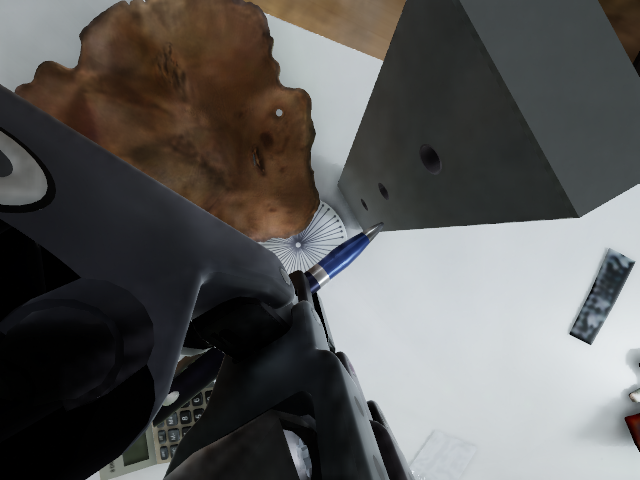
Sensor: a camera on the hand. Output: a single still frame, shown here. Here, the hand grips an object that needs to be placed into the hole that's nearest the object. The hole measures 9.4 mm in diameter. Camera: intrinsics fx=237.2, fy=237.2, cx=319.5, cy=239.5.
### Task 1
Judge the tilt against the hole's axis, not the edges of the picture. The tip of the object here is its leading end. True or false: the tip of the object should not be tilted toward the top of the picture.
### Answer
True
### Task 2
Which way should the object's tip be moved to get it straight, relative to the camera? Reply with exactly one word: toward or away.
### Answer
toward
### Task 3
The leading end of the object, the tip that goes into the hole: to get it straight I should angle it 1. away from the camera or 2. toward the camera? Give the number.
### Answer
2
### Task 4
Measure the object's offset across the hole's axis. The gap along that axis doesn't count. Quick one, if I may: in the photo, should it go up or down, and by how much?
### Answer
Up, 15.4 mm
